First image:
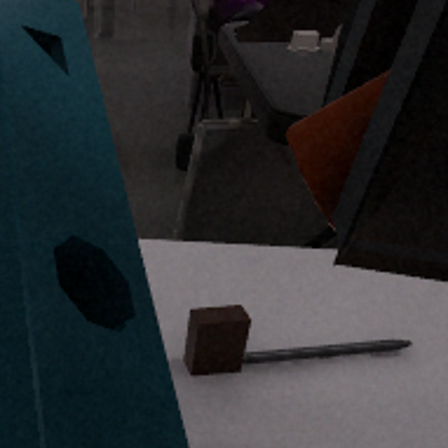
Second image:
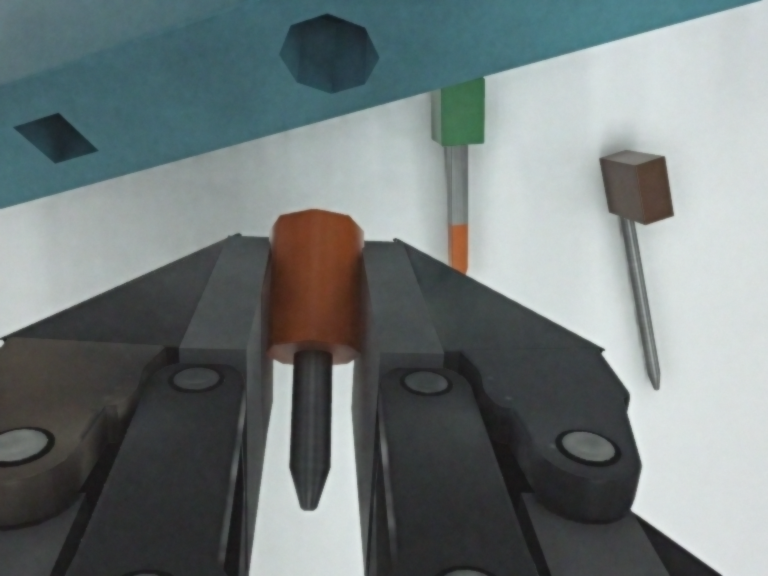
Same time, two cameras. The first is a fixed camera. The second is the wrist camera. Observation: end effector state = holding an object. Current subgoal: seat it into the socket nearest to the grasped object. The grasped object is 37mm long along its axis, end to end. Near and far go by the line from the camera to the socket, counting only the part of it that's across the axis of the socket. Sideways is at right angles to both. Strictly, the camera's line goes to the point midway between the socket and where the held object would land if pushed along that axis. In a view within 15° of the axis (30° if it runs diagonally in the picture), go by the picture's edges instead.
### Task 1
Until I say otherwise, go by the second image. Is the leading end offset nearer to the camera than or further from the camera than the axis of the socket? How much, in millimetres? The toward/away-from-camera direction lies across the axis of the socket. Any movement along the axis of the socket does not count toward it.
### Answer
further, 5.3 mm
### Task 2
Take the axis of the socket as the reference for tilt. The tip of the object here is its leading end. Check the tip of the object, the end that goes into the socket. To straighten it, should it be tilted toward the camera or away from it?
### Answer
Away from it
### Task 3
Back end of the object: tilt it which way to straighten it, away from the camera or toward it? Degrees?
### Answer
Toward the camera, 10°
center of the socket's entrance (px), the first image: x=95, y=282
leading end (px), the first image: x=310, y=179
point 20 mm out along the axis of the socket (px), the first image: x=215, y=193
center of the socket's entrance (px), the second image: x=329, y=56
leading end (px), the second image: x=316, y=229
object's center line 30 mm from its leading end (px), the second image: x=310, y=450
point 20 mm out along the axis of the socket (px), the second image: x=321, y=155
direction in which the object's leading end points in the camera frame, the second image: [-0.01, -0.93, 0.36]
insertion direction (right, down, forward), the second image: [0.01, -0.86, 0.52]
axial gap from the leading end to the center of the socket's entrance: 28.6 mm
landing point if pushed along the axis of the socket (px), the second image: x=328, y=82
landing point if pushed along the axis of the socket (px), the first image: x=123, y=307
